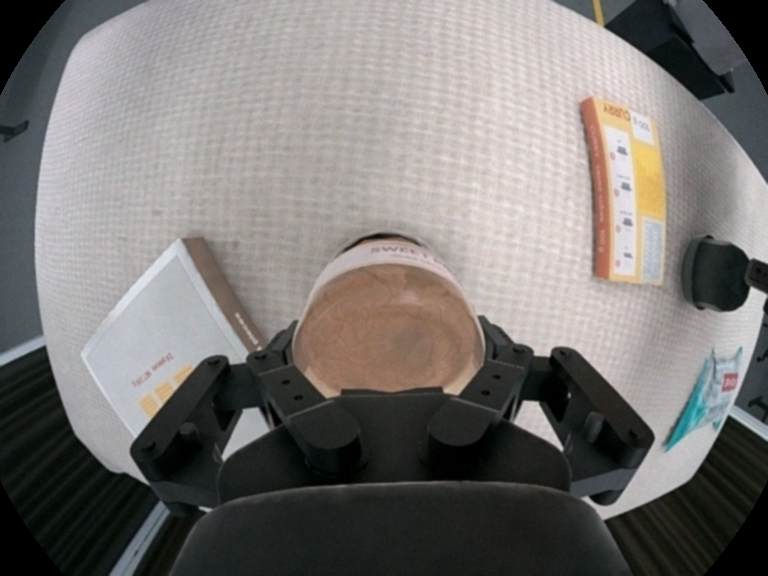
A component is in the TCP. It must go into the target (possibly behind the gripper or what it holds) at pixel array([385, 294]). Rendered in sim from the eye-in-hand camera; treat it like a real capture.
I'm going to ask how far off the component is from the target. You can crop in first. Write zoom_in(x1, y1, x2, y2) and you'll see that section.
zoom_in(270, 220, 480, 430)
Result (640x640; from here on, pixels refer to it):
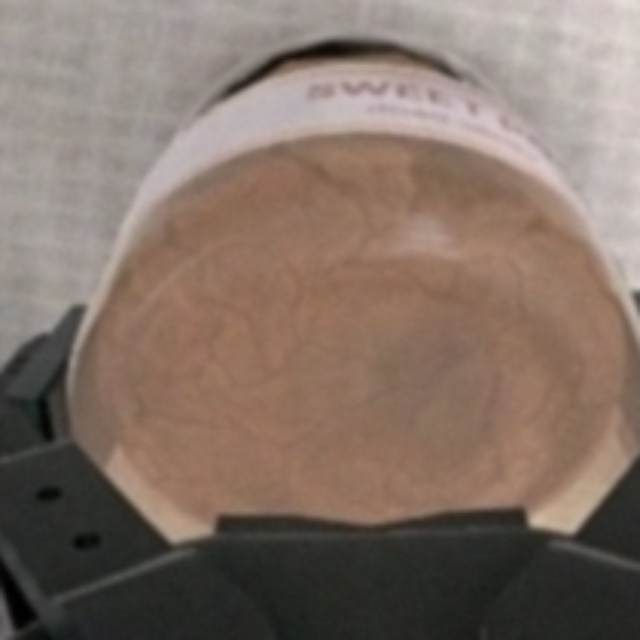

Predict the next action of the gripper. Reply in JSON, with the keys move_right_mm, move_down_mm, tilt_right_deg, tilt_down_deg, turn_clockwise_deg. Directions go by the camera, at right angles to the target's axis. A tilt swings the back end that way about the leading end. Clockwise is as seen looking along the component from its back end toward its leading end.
{"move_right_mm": -1.1, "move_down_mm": 0.4, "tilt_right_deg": 0, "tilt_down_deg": -16, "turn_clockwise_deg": 0}
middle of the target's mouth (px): (352, 227)
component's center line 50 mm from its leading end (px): (362, 410)
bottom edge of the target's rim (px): (352, 400)
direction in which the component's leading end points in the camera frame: [0.00, -0.46, 0.89]
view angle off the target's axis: 12 degrees

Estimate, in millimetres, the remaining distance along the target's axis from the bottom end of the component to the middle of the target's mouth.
Can't tell exactly when looking along the axis: probably 6 to 25 mm. A look from the side would help.
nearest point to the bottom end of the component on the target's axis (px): (353, 243)
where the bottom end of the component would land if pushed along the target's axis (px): (357, 225)
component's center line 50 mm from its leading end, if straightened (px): (363, 323)
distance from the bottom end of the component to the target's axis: 1 mm
